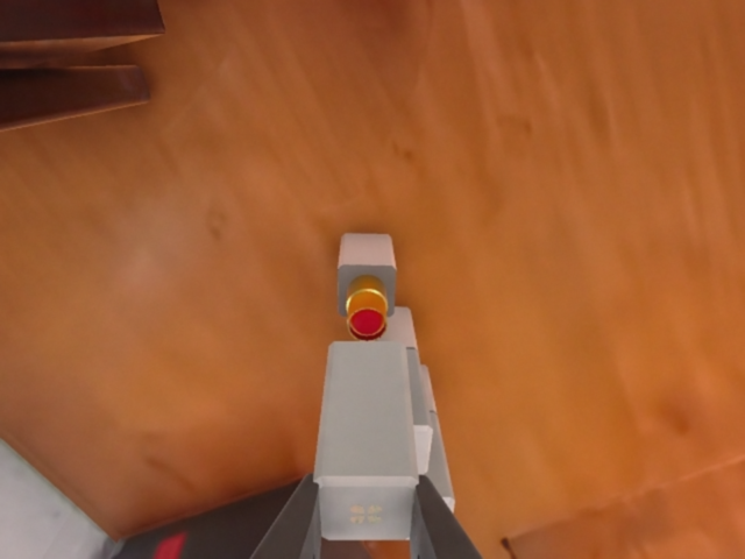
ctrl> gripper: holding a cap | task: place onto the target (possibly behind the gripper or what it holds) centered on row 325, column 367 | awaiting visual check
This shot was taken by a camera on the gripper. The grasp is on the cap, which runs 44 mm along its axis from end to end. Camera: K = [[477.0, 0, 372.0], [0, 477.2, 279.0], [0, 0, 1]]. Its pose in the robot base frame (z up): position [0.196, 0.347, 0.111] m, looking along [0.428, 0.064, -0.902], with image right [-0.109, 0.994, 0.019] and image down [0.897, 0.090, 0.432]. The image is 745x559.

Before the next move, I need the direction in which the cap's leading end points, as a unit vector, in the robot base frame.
[-0.11, 0.01, -0.99]

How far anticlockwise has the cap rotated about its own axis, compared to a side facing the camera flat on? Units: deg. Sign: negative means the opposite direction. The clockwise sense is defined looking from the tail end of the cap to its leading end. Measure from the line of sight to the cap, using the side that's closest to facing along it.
0

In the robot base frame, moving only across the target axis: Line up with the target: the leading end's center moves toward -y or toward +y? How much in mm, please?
0.0 mm

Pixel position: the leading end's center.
[367, 370]

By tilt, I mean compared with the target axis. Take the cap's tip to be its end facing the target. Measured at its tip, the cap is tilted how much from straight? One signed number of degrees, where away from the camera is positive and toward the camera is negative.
-6°

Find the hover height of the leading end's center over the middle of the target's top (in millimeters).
21.9

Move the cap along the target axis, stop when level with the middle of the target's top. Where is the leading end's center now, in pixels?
[366, 330]

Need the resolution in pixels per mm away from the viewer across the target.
2.6

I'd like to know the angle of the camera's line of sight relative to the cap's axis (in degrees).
42

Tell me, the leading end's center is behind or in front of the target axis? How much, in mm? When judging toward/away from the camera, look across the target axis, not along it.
1.9 mm behind

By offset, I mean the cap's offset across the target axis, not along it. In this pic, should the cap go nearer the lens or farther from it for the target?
Nearer

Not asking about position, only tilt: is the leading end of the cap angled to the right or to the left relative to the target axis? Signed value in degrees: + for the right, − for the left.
1

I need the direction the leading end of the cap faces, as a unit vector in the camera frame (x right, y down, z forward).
[0.00, -0.52, 0.85]

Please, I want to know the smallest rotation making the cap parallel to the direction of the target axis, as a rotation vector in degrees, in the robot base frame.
[0, -6, 0]

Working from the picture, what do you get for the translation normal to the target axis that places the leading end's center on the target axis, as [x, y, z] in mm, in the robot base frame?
[-1.9, 0.0, 0.0]
